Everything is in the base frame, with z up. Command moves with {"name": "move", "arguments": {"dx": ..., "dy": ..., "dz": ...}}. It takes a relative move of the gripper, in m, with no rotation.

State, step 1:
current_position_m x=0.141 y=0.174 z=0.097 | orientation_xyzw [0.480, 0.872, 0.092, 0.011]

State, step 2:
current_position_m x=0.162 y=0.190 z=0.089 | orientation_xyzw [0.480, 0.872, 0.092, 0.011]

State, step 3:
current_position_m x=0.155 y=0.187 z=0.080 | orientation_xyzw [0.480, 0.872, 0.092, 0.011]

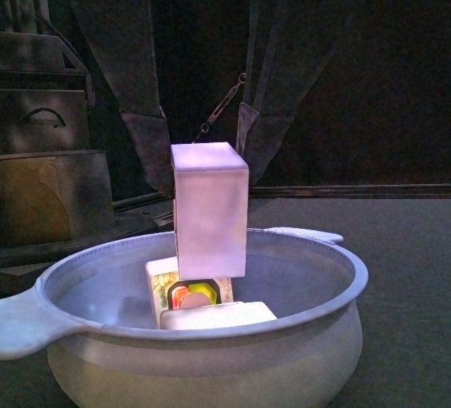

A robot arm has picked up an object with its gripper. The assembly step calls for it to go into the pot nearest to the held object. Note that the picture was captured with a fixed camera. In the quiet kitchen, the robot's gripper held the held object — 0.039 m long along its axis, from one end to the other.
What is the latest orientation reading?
[0.480, 0.872, 0.092, 0.011]
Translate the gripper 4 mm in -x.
{"name": "move", "arguments": {"dx": -0.004, "dy": 0.000, "dz": 0.000}}
